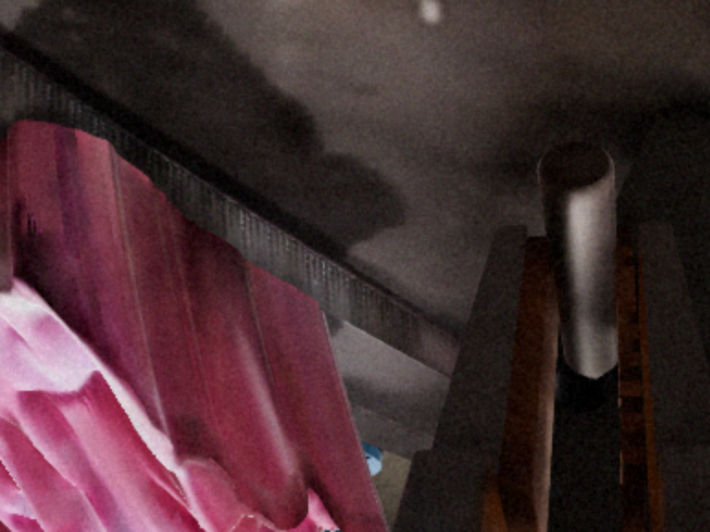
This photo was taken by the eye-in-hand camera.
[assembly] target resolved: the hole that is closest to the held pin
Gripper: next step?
Tilt the held pin's rear end 7° to the near side, pivoting on its leading end. Move the held pin 2 mm left. Then slide it straight in.
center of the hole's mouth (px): [582, 385]
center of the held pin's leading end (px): [593, 372]
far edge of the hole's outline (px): [580, 358]
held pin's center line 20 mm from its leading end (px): [586, 295]
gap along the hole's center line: 5 mm
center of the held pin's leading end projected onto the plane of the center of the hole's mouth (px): [594, 384]
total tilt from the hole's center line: 7°
